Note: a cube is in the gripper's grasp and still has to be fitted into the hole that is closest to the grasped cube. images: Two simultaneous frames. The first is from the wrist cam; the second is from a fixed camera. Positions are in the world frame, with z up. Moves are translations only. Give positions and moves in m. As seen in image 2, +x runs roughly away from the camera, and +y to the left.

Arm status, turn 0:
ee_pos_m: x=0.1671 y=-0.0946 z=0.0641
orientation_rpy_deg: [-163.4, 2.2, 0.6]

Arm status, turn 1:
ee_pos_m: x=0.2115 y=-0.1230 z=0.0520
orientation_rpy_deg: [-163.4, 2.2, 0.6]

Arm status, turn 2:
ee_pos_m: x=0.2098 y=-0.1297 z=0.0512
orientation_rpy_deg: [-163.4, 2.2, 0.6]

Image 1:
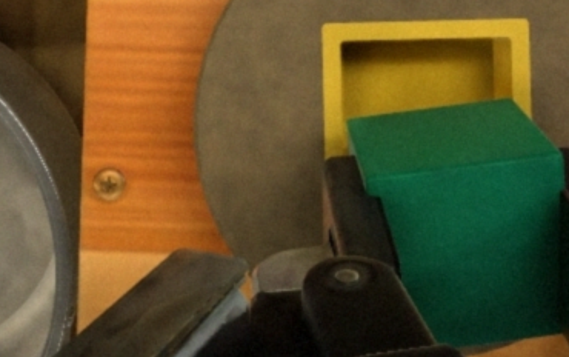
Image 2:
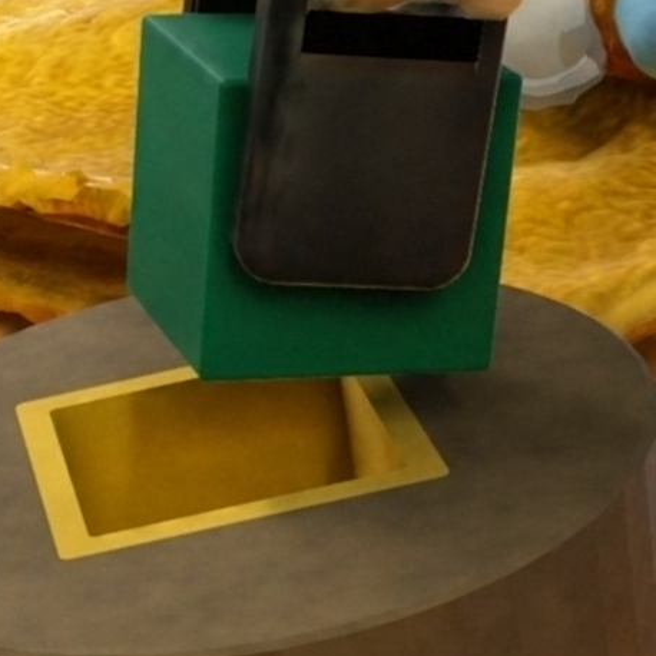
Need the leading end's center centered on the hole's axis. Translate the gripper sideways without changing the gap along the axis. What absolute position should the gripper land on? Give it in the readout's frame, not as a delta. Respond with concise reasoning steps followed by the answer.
Now at x=0.2098 y=-0.1297 z=0.0512
Move by x=0.0001 y=0.0100 z=0.0000
x: 0.2098 + 0.0001 = 0.2099
y: -0.1297 + 0.0100 = -0.1197
z: 0.0512 + 0.0000 = 0.0512
So: x=0.2099 y=-0.1197 z=0.0512

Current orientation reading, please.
[-163.4, 2.2, 0.6]
